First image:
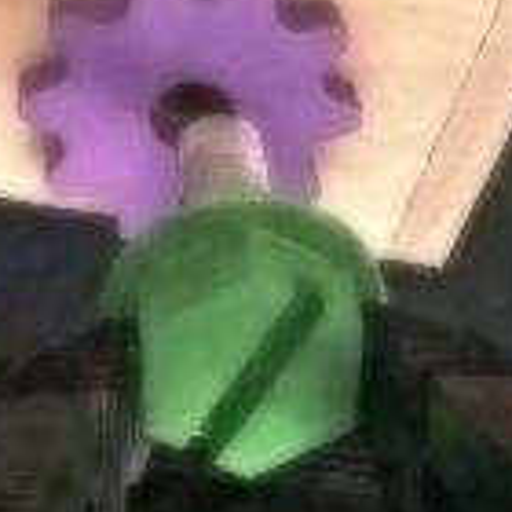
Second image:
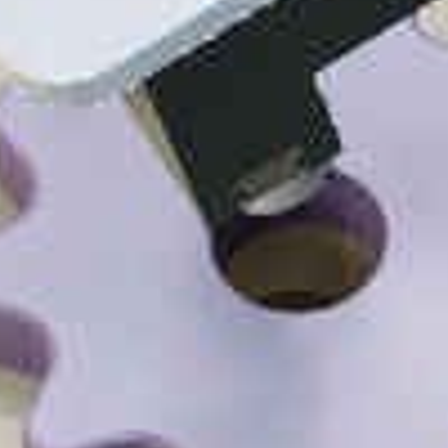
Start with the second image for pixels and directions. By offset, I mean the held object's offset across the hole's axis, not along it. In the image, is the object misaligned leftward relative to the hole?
Yes
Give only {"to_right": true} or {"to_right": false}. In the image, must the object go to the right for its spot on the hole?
{"to_right": true}
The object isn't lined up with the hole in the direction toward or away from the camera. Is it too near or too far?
Too far
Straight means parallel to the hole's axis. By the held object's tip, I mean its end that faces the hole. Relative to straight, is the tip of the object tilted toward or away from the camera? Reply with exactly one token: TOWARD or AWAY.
AWAY
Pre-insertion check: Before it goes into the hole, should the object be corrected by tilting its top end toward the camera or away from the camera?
Its top end should be tilted 5° away from the camera.
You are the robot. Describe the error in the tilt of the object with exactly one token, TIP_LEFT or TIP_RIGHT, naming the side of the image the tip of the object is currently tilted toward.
TIP_RIGHT
